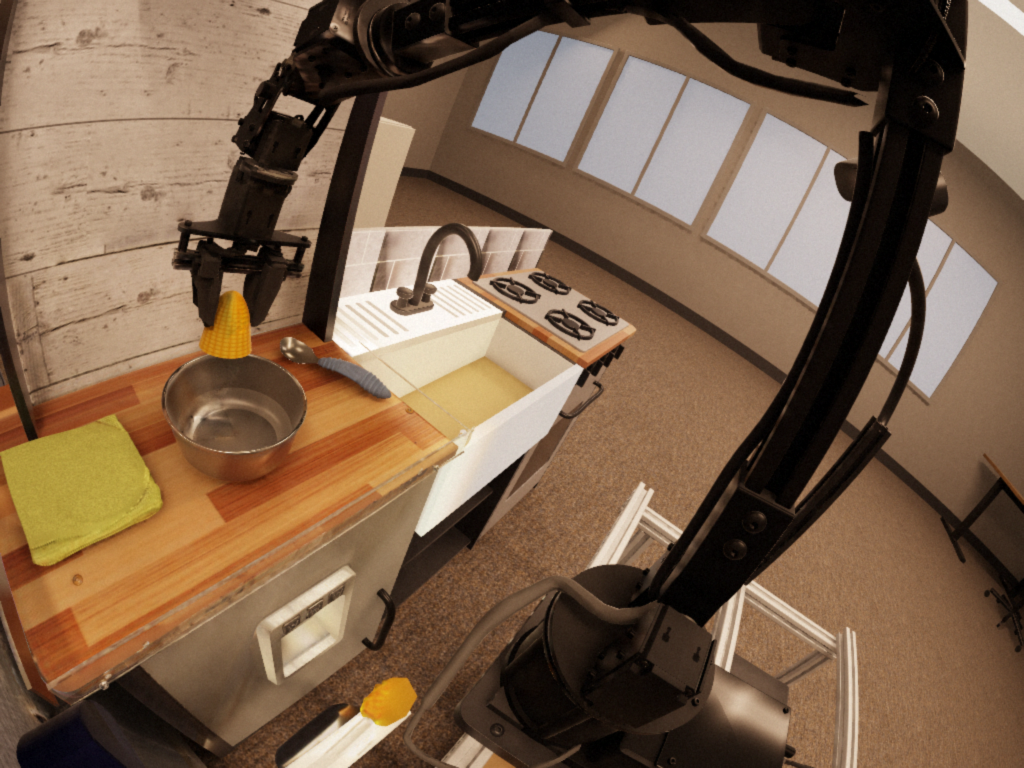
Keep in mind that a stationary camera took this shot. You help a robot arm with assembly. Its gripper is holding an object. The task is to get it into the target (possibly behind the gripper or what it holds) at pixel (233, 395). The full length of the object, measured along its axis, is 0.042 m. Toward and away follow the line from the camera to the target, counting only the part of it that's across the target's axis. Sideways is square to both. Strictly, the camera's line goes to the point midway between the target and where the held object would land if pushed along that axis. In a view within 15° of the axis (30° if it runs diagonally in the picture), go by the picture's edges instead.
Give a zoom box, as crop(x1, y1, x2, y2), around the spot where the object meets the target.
crop(90, 270, 340, 520)
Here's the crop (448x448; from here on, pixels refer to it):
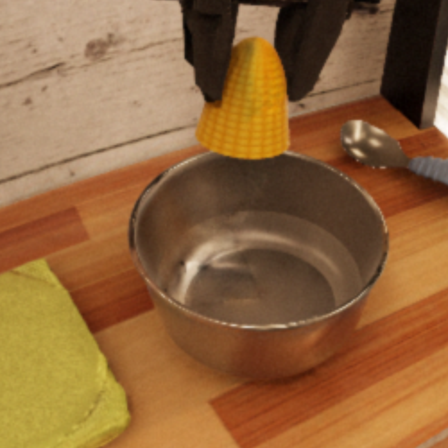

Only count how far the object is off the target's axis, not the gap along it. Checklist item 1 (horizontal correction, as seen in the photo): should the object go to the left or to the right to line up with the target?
Right

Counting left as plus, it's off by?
7.2 mm

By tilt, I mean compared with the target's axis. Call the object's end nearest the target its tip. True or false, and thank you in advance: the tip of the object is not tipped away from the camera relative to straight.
True

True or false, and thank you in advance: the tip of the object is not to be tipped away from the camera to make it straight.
False

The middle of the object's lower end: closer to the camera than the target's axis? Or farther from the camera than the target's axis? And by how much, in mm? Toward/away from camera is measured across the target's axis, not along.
Farther, 9.7 mm

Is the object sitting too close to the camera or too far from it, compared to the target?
Too far

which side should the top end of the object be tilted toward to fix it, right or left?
left

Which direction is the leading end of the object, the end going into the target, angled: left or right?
left
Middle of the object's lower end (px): (242, 137)
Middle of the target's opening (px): (257, 225)
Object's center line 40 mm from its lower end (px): (257, 41)
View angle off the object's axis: 67°
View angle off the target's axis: 50°
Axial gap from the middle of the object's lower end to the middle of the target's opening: 37.3 mm
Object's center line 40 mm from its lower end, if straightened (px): (246, 48)
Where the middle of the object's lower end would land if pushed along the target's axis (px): (241, 210)
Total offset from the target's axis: 12.0 mm
